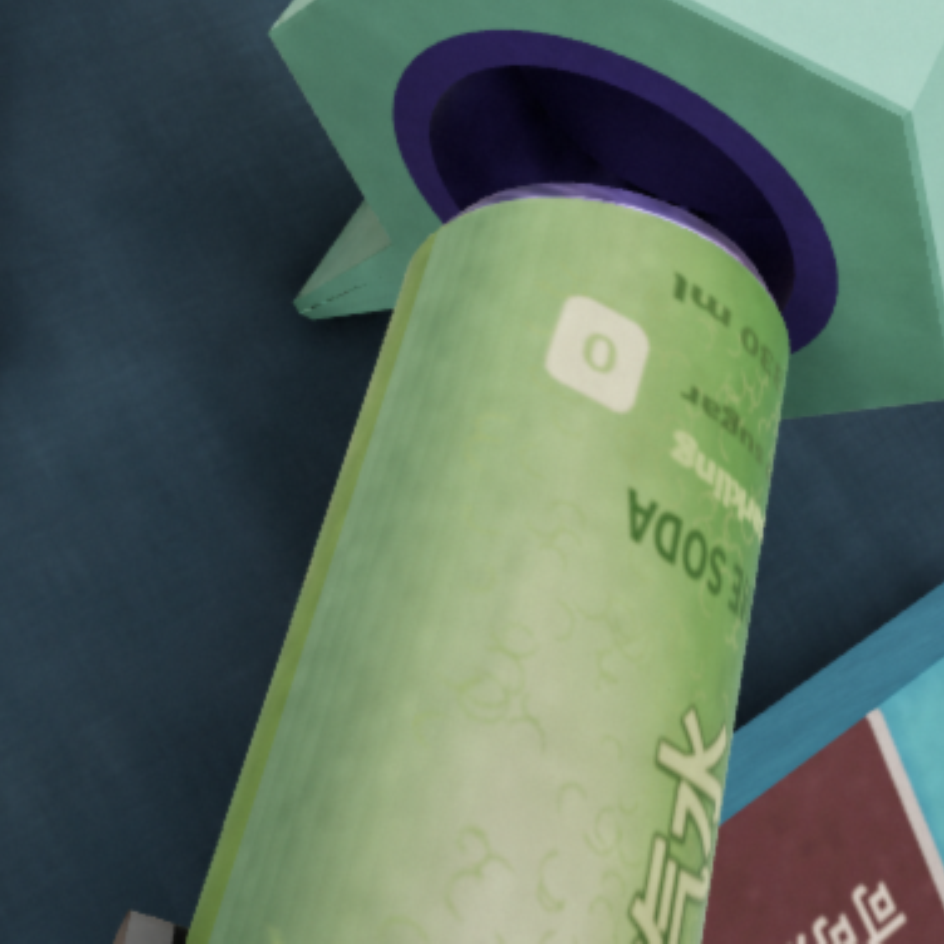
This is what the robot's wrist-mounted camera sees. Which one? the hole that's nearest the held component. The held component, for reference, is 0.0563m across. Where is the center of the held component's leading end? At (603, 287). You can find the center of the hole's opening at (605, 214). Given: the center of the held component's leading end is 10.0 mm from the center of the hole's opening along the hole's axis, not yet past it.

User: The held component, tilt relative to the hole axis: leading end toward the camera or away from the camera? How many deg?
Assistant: Away, 6.0°

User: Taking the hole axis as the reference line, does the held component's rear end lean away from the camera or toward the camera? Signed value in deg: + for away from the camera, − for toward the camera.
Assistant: -6.0

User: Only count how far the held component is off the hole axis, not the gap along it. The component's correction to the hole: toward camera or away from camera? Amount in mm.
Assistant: Toward camera, 1.9 mm.

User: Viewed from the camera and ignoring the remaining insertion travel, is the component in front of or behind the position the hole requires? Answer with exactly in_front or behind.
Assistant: behind

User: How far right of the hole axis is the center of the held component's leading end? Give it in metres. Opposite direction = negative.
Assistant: 0.0052

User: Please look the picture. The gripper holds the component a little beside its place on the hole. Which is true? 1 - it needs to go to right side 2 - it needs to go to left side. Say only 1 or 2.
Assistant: 2

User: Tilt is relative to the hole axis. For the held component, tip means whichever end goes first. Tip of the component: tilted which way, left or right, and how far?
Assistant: 13.4° to the left
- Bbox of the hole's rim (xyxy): [429, 66, 795, 340]
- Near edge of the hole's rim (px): (663, 108)
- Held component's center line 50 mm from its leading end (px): (528, 600)
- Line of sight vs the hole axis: 58.4°
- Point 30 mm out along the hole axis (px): (513, 371)
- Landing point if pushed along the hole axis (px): (632, 237)
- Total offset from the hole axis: 0.0055 m
